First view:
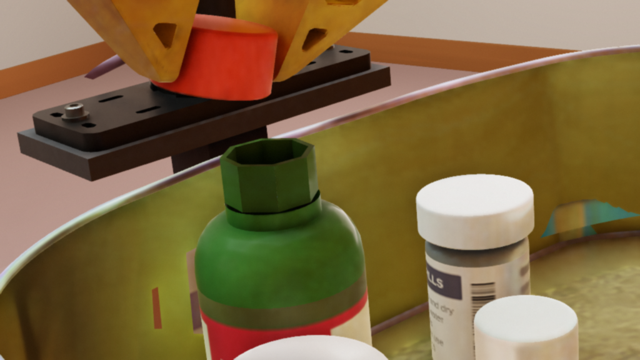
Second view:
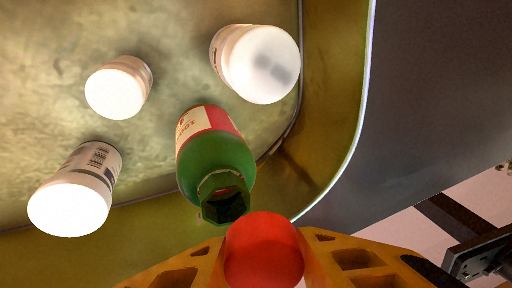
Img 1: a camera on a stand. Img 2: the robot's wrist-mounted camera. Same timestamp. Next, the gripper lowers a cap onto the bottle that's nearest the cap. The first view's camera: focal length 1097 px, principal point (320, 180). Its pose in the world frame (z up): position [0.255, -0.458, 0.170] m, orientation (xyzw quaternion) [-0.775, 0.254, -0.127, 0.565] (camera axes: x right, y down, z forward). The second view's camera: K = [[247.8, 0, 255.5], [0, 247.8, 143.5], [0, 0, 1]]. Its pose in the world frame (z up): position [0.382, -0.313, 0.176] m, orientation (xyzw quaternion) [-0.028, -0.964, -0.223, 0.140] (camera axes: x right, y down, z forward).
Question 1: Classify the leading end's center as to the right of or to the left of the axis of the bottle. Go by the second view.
Right
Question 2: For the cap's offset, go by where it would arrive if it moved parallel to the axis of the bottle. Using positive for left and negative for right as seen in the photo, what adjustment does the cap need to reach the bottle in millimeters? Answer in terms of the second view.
+9 mm
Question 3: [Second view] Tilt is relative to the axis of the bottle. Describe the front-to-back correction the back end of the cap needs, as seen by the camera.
Leaning away from the camera
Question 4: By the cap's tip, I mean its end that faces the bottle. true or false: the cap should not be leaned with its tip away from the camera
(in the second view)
true
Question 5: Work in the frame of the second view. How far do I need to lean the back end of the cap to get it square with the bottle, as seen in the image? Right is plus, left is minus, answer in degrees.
12.1°
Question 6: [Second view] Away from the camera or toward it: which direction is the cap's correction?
Toward the camera.
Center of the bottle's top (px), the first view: (267, 151)
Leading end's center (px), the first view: (210, 87)
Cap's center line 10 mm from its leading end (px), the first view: (215, 43)
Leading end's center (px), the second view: (261, 239)
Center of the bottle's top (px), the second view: (226, 206)
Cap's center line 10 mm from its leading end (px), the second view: (263, 261)
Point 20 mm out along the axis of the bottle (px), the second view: (236, 243)
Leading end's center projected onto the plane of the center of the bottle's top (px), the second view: (249, 210)
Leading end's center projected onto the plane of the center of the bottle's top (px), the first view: (219, 157)
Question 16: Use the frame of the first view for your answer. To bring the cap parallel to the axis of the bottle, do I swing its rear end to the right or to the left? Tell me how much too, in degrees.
Left, 13.2°
